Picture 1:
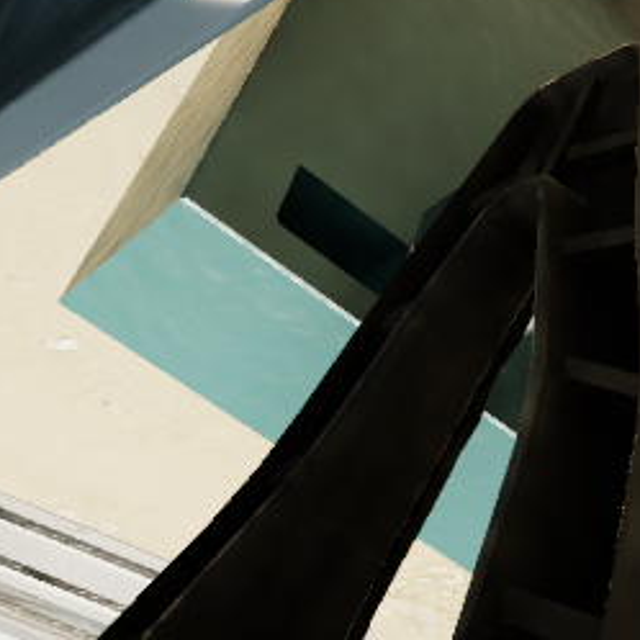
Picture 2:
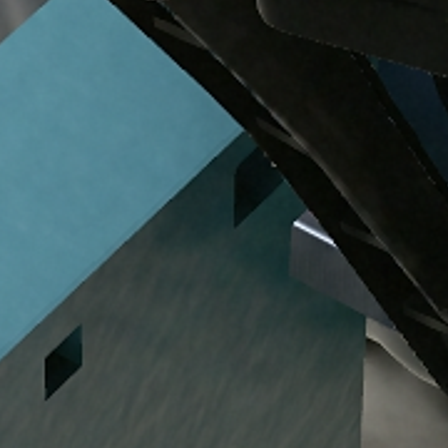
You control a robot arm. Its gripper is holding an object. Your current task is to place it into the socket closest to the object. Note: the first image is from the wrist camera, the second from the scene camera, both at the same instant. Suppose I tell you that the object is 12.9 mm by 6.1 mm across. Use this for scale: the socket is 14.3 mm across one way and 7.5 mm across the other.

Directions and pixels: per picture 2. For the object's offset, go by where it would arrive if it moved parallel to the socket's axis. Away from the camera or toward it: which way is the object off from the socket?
toward
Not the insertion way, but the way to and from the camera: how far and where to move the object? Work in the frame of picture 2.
9.3 mm farther from the camera
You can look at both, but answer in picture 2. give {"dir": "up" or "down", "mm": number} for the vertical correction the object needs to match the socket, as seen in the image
{"dir": "up", "mm": 2.3}
